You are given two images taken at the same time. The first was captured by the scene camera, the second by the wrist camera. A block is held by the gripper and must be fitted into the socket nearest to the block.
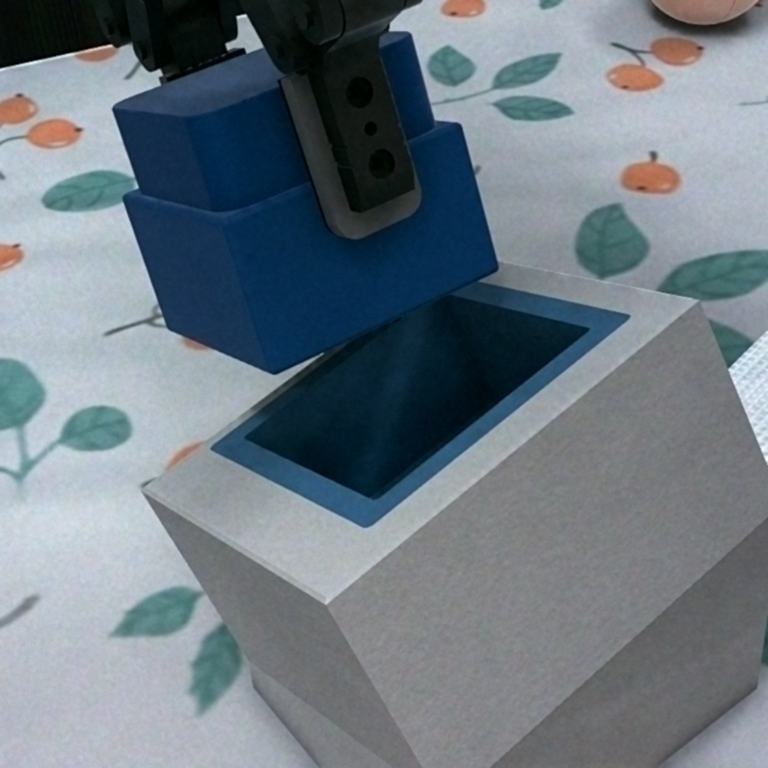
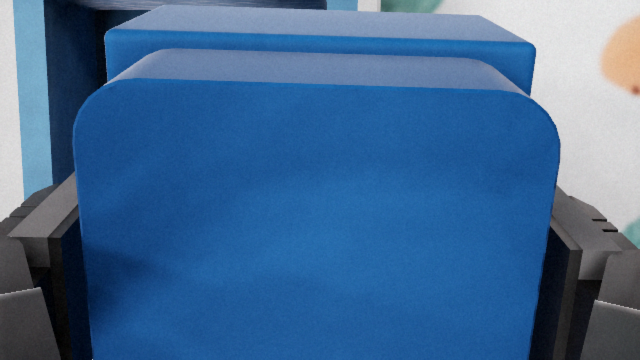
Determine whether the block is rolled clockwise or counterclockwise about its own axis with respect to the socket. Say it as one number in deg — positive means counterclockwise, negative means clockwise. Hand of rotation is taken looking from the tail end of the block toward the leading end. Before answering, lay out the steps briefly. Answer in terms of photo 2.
Across its leading end, its midline runs from (167,157) to (467,167)
Matched to the socket, that would run from (167,161) to (467,164)
So it's rolled about 1° clockwise
So: -1
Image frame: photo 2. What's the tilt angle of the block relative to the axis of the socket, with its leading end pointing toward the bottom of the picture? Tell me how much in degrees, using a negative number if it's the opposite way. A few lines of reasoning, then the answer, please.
Leading end at (317,162)
50 mm back along its center line: (313,274)
If it were straight, that would be at (314,208)
The difference has a component of 68.5 px toward the bottom of the picture
At about 6.98 px/mm, that's 68.5 / 6.98 = 9.8 mm
Its tail end leans asin(9.8 / 50) = 11° that way, so its leading end points toward the top of the picture
So: -11
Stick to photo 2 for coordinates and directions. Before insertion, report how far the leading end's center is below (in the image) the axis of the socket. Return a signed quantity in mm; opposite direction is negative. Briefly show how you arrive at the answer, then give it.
Leading end at (317,162), socket at (187,137)
Gap along the axis ≈ 16.0 mm
Pushed straight in, it lands at (317,154)
Its miss has a component of 16.4 px toward the bottom of the picture
Scale that way ≈ 4.28 px/mm
Offset = 16.4 / 4.28 = 3.8 mm
So: 3.8
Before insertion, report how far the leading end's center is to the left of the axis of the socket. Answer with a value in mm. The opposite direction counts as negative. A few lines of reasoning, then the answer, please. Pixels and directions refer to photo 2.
Leading end at (317,162), socket at (187,137)
Gap along the axis ≈ 16.0 mm
Pushed straight in, it lands at (317,154)
Its miss has a component of 129.6 px right
Scale that way ≈ 4.3 px/mm
Offset = 129.6 / 4.3 = 30.1 mm
So: -30.1
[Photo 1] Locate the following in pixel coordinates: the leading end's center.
(328,302)
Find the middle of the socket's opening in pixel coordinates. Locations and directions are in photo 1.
(409,385)
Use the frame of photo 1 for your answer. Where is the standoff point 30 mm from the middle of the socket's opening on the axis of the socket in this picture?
(353,278)
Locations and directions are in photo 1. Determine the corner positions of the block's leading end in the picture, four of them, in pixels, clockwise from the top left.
(166,332), (373,241), (502,271), (273,378)
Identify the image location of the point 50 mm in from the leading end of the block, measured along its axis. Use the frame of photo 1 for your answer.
(268,107)
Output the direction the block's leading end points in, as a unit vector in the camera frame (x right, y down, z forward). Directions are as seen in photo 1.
[0.27, 0.90, 0.35]
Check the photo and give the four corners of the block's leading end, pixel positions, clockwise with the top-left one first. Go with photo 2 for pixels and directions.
(159,3), (484,14), (452,299), (173,290)
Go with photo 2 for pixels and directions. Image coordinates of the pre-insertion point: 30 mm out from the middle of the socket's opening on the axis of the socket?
(157,151)
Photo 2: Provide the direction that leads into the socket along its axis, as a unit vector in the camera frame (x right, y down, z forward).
[0.00, -0.15, 0.99]
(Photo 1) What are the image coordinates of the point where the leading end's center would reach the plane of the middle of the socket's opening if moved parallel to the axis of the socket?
(356,355)
